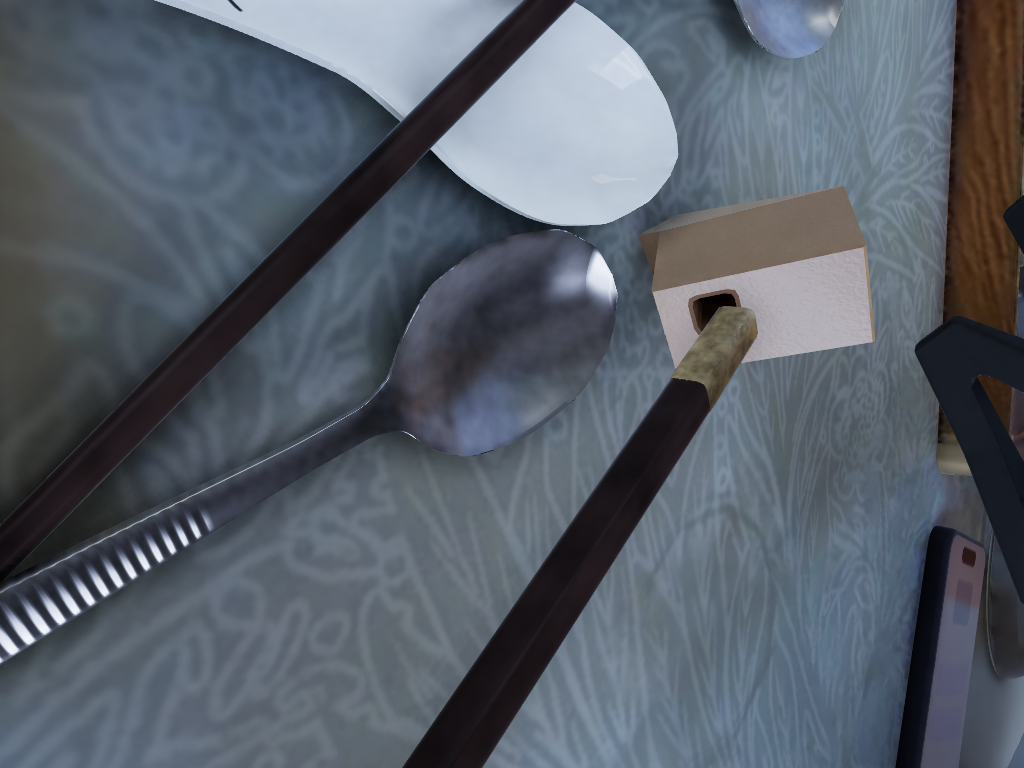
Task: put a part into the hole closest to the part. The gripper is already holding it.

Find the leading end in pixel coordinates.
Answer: [739, 319]

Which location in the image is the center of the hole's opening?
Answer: [715, 312]

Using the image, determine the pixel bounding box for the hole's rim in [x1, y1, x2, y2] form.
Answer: [690, 291, 740, 333]

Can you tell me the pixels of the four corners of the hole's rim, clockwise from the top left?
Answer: [690, 300], [733, 291], [740, 325], [699, 333]

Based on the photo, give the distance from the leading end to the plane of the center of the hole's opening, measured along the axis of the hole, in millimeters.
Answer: 14.3 mm

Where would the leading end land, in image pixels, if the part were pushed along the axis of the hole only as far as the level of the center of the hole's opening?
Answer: [737, 280]

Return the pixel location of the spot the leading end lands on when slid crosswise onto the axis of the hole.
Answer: [716, 352]

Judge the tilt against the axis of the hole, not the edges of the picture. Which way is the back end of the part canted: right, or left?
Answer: It's canted left.

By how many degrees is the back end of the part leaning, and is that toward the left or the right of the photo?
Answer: 23°, toward the left.

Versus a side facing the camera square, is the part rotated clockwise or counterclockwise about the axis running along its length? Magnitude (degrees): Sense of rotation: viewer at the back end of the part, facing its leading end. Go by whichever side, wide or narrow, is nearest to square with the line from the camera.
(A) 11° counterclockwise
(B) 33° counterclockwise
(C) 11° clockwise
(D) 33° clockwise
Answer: B

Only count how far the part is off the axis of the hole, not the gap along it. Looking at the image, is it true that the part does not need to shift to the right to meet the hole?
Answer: Yes

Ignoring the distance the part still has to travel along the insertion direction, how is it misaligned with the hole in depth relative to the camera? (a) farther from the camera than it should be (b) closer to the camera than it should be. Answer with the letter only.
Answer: b

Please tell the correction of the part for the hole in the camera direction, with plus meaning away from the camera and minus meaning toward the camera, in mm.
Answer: +7.3 mm

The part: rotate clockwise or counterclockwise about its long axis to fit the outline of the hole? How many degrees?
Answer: Counterclockwise, 3°

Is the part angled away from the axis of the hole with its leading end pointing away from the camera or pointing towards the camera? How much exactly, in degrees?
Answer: Towards, 5°

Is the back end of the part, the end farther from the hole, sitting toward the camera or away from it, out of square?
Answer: Away from it

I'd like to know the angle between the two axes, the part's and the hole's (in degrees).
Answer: 23°
